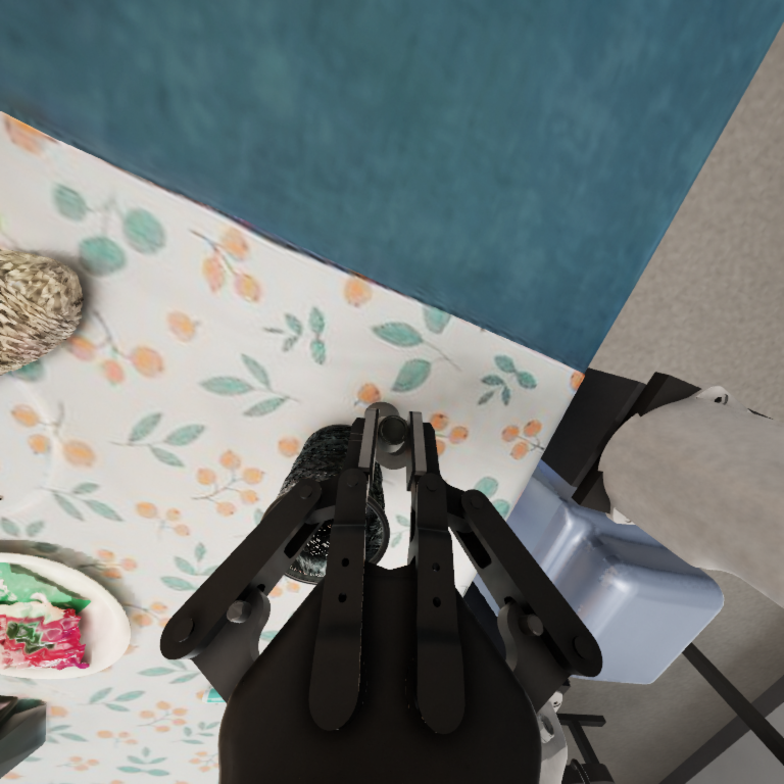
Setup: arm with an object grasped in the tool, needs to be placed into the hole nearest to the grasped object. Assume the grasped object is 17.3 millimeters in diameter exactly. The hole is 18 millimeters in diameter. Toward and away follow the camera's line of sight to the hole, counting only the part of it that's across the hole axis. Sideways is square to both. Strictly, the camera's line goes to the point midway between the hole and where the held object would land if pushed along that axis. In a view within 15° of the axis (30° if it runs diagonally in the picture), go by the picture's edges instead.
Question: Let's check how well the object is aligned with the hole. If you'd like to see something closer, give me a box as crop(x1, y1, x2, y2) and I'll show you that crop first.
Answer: crop(320, 380, 430, 490)
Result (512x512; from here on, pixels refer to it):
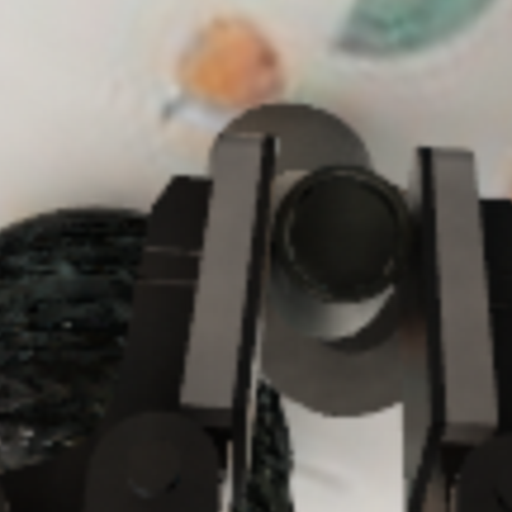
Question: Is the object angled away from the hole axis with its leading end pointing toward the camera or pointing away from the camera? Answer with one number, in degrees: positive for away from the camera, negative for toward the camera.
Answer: 18
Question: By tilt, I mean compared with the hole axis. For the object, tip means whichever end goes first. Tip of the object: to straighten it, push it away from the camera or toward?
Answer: Toward
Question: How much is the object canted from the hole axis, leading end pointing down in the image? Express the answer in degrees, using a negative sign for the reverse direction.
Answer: 8
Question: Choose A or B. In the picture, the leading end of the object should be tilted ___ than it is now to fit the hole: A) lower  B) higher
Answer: B
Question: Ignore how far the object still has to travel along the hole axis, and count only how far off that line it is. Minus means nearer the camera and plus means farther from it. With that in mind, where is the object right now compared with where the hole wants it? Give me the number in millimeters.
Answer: -11 mm
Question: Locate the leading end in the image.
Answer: (326, 277)
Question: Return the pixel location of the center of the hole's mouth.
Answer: (355, 296)
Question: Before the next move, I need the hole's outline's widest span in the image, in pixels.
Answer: 114 px
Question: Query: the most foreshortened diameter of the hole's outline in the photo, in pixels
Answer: 106 px
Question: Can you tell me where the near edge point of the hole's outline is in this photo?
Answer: (305, 276)
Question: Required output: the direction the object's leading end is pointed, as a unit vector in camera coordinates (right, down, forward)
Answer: [-0.06, 0.31, 0.95]
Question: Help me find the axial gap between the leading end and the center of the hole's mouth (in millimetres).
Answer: 18 mm
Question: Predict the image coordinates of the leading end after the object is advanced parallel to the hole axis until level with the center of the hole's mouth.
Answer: (294, 265)
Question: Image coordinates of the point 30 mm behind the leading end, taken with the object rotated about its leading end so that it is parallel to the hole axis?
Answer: (398, 306)
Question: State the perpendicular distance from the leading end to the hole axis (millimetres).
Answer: 11 mm
